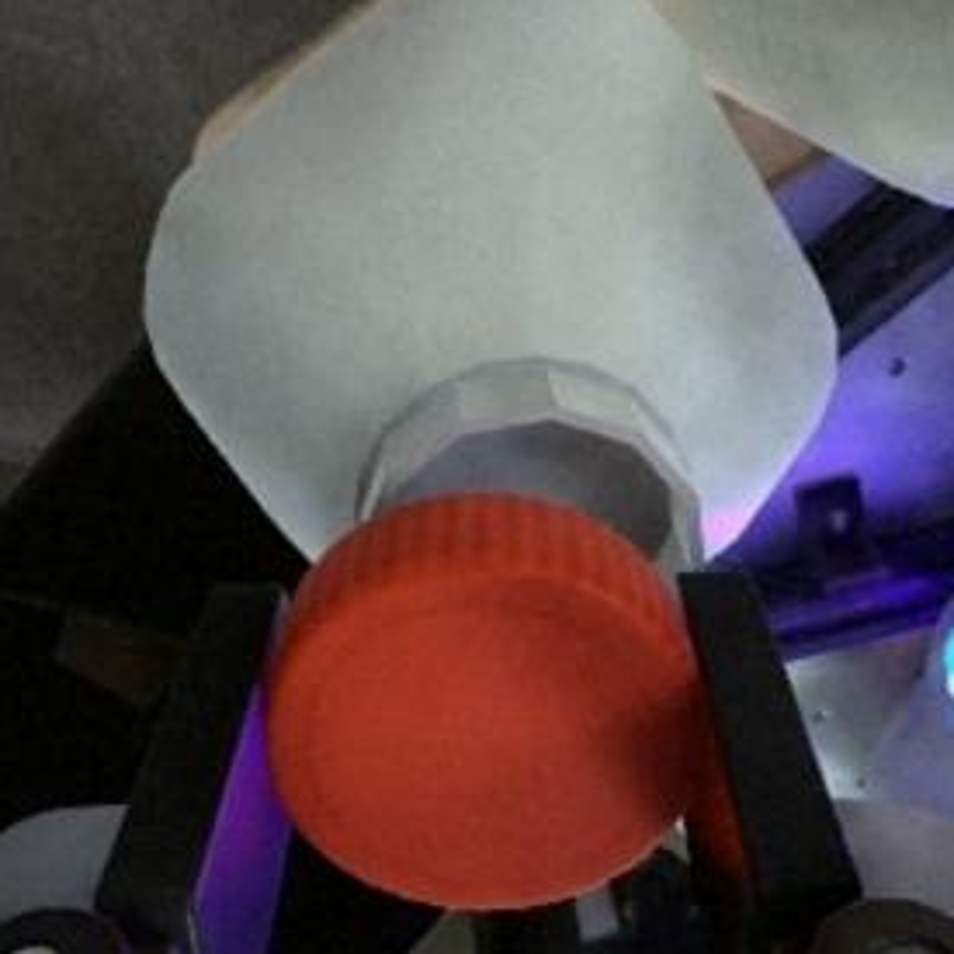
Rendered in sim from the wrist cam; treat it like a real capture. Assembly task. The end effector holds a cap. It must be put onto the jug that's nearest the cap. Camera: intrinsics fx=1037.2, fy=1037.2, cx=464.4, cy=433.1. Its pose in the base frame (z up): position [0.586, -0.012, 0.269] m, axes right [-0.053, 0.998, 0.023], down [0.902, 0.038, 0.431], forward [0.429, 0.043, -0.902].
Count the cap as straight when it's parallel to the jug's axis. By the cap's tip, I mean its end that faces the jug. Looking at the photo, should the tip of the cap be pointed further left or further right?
It should be pointed further left.
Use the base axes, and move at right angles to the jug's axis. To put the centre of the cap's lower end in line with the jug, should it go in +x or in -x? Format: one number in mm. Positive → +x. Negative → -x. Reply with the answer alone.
-9.3
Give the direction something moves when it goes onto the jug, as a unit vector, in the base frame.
[0.00, 0.00, -1.00]
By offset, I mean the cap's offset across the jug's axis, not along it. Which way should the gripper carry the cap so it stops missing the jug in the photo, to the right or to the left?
It should carry it to the right.
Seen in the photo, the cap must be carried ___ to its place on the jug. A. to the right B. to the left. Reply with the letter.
A
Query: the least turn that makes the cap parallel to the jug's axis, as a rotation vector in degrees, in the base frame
[-3, 1, 0]
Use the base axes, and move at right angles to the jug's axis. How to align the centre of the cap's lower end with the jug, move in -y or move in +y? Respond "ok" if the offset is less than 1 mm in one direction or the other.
+y
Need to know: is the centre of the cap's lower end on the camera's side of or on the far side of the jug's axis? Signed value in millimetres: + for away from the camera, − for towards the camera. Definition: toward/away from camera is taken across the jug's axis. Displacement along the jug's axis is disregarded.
8.4
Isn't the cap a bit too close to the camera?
No
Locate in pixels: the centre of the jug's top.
[534, 566]
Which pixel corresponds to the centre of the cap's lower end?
[483, 663]
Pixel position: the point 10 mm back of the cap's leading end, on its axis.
[481, 731]
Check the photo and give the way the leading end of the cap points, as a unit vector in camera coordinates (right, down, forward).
[0.03, -0.41, 0.91]
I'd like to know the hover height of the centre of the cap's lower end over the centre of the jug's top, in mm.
3.3 mm
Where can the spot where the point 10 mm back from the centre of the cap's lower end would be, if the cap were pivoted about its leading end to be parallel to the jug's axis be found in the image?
[487, 733]
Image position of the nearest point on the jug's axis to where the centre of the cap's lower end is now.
[537, 585]
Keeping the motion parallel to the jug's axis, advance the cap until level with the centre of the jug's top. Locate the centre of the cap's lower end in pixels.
[482, 642]
